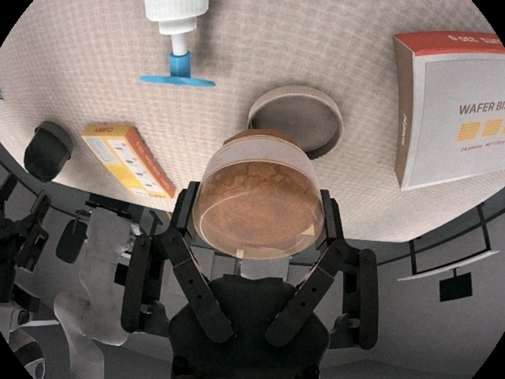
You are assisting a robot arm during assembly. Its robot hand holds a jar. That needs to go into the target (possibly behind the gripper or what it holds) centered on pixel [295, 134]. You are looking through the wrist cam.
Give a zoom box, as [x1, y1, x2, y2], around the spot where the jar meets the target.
[170, 20, 390, 240]
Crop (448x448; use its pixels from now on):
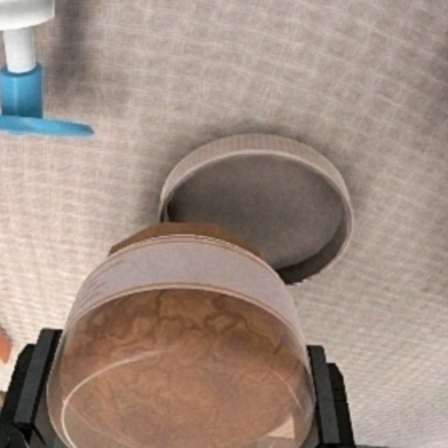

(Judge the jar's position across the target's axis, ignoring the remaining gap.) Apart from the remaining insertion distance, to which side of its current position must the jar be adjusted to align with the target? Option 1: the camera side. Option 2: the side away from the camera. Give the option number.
1

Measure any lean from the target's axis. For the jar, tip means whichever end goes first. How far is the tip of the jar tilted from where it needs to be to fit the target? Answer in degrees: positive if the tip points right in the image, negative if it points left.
-4°

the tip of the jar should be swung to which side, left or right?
right

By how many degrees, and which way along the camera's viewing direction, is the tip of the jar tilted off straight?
15° away from the camera
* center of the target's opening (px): (256, 232)
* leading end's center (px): (185, 303)
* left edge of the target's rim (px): (163, 229)
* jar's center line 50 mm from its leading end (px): (179, 403)
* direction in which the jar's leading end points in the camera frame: [0.06, -0.70, 0.71]
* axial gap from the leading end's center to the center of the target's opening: 28 mm
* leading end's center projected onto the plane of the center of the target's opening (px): (190, 252)
